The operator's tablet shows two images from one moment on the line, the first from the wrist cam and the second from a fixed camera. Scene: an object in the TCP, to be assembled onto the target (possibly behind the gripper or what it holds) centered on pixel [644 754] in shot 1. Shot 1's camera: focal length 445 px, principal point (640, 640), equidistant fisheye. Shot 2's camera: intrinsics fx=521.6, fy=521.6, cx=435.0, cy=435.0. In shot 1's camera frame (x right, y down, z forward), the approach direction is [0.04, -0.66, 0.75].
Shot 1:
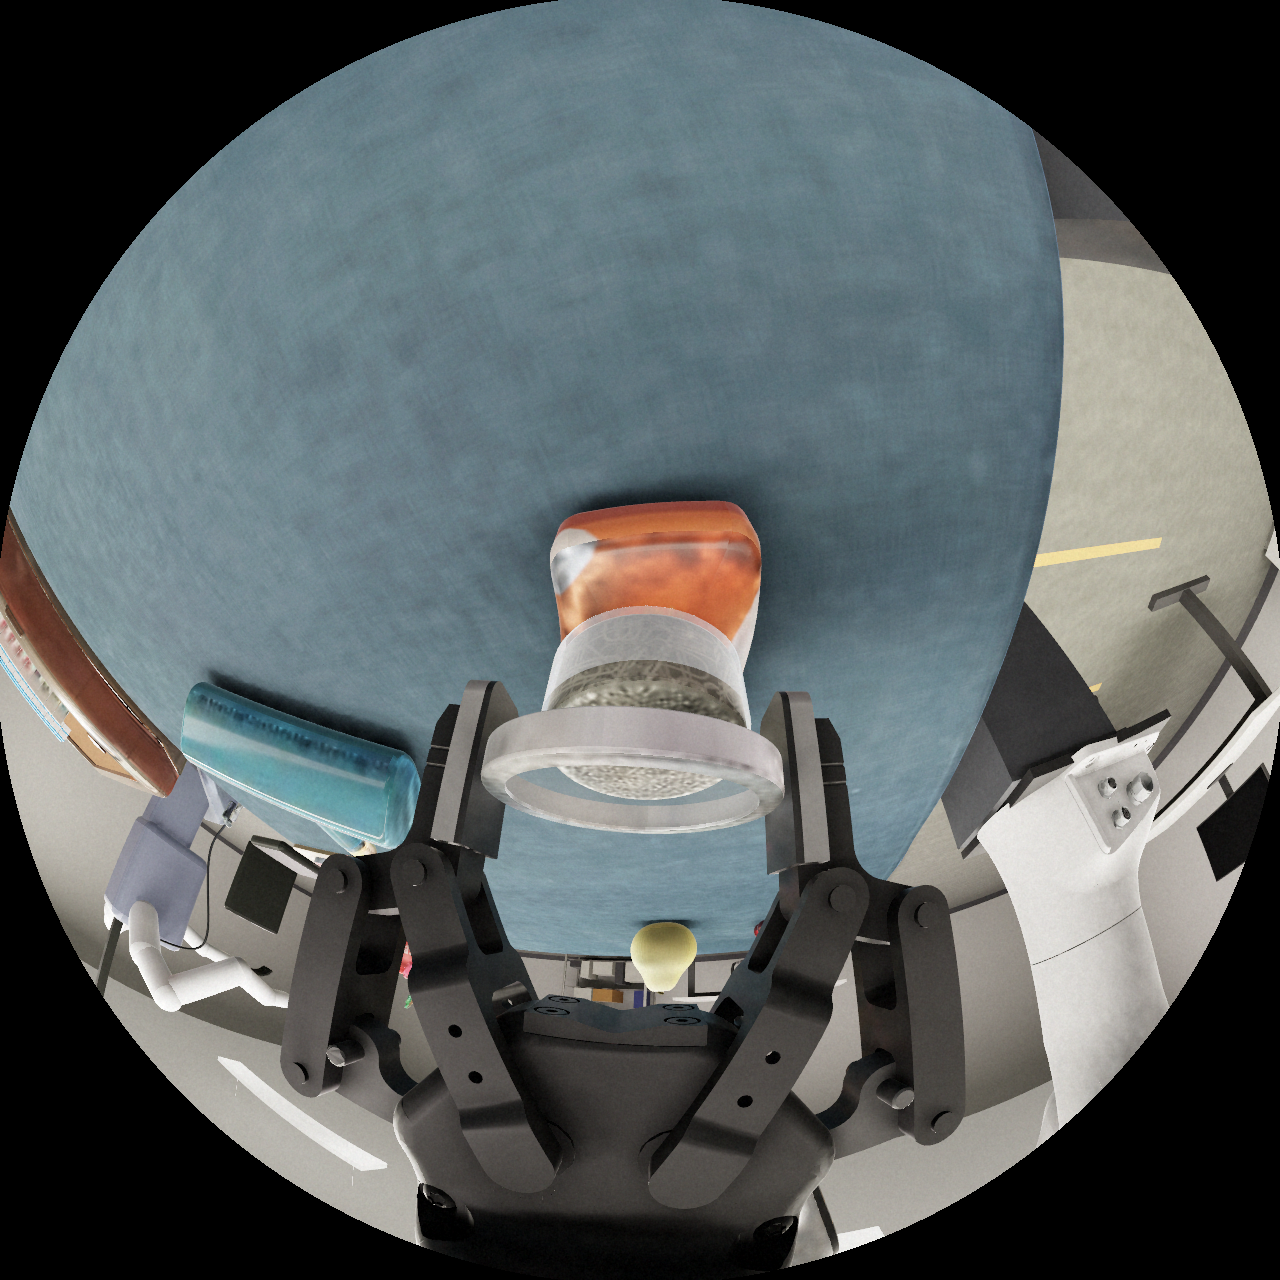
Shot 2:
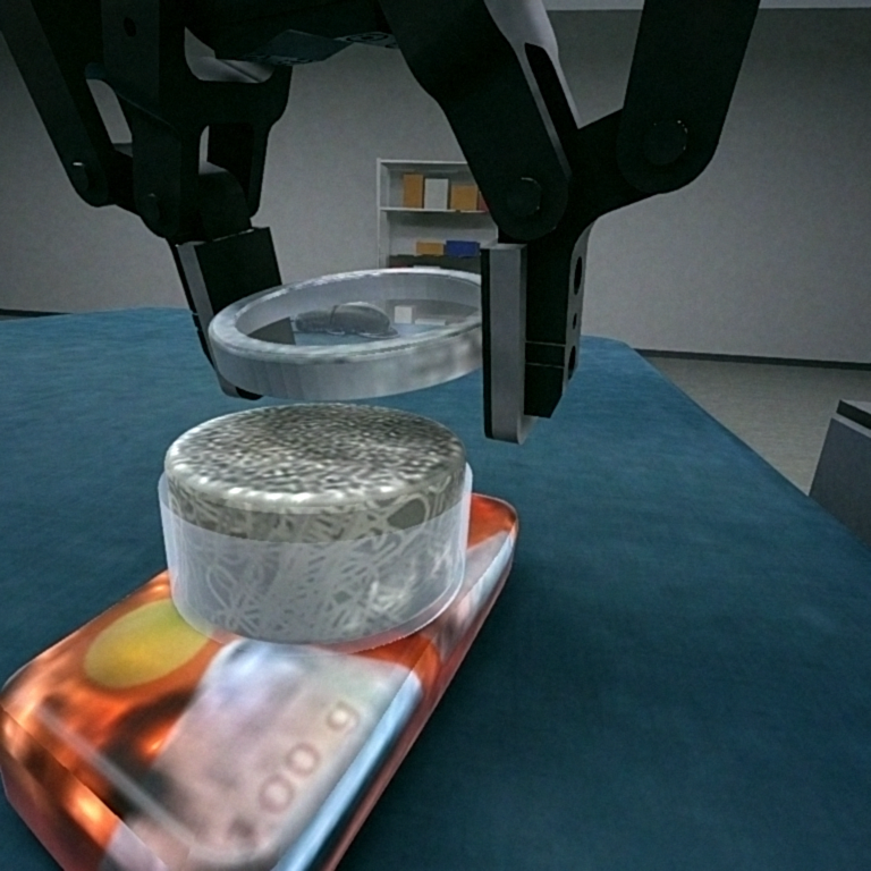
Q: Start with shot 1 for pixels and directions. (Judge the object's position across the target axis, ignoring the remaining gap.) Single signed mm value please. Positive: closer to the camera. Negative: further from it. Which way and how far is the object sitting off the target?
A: 19

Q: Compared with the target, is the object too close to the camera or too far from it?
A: Too close

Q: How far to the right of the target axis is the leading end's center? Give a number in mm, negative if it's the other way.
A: -2

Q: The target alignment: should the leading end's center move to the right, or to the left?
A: right

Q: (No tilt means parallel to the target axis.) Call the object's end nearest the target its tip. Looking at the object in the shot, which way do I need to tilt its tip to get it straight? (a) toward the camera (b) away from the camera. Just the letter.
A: b

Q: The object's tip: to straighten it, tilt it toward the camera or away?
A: Away, by 13°.
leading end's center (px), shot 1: (633, 771)
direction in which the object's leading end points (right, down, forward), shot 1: [0.05, -0.81, 0.58]
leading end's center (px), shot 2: (367, 337)
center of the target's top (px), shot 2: (323, 437)
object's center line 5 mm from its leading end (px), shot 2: (364, 315)
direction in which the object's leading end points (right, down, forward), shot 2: [0.07, 0.86, 0.50]
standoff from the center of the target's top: 17 mm
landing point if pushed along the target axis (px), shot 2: (367, 413)
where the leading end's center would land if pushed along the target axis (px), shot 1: (636, 709)
